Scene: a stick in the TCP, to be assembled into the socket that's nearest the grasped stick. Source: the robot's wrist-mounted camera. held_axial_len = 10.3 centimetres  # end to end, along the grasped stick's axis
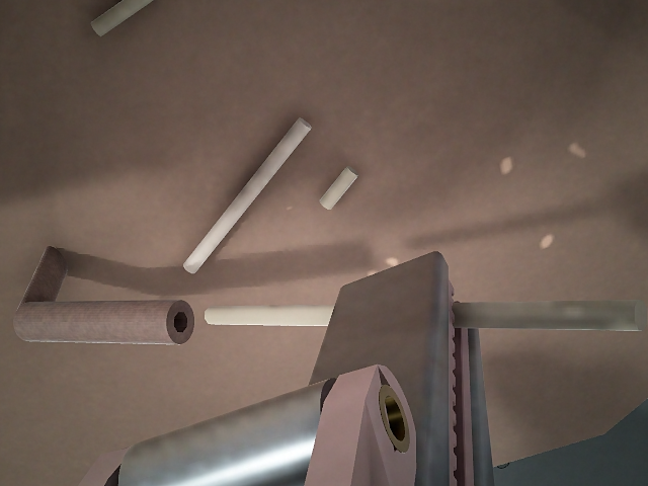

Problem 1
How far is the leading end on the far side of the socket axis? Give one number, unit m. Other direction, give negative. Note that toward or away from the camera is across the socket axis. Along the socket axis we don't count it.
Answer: 0.0000
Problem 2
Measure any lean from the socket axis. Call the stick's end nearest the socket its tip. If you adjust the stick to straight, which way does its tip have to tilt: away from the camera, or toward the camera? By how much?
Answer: Toward the camera, 18 degrees
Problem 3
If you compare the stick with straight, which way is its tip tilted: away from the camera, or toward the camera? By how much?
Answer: Away from the camera, 18 degrees
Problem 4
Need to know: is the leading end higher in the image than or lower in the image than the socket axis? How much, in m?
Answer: higher, 0.0017 m
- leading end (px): (211, 315)
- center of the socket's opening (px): (180, 322)
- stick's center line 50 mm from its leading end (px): (363, 315)
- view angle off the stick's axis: 35 deg
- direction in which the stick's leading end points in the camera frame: [-0.69, 0.07, 0.72]
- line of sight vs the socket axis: 51 deg
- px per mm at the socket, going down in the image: 4.1
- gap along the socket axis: 0.0095 m
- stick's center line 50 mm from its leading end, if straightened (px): (405, 314)
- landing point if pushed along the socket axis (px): (180, 315)
